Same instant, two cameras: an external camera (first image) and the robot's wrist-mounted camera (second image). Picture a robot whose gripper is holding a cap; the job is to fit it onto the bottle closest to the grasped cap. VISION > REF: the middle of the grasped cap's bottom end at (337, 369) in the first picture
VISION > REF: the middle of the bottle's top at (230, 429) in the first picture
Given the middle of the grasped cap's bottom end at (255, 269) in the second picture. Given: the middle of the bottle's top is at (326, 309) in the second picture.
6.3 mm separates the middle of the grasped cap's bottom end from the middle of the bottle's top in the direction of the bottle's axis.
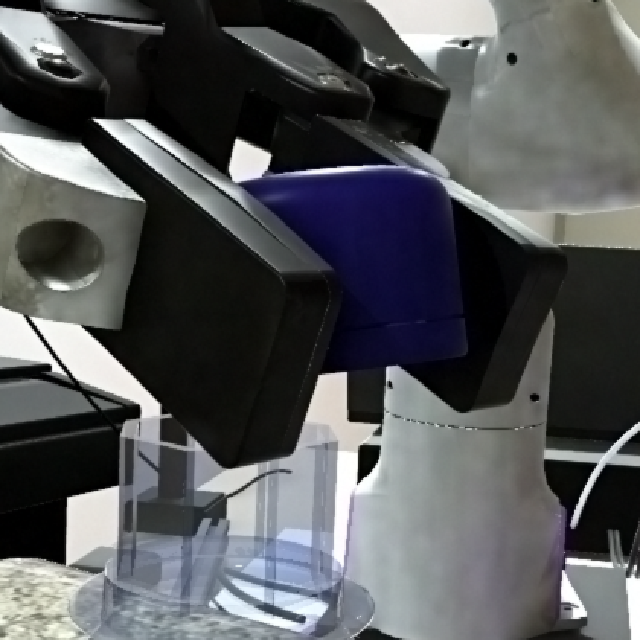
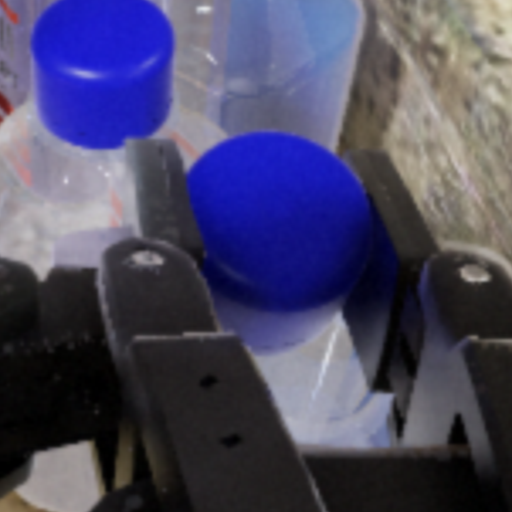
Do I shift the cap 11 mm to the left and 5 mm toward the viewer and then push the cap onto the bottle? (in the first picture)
No. Swing the cap's top 9 deg to the right and 6 deg toward the viewer, pivoting on its bottom. Then make that move, and push it straight on.
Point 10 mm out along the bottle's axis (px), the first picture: (233, 336)
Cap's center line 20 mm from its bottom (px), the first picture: (316, 189)
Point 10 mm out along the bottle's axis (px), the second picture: (337, 272)
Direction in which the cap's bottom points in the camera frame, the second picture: [-0.04, 0.46, 0.88]
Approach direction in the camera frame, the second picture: [0.01, 0.62, 0.78]
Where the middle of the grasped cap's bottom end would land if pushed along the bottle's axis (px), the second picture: (251, 292)
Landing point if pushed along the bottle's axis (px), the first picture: (334, 425)

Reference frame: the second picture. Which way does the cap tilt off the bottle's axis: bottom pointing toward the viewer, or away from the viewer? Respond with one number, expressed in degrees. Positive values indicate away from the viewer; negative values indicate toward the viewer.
10

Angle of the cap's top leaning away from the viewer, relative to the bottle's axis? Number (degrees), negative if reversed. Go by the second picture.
-10
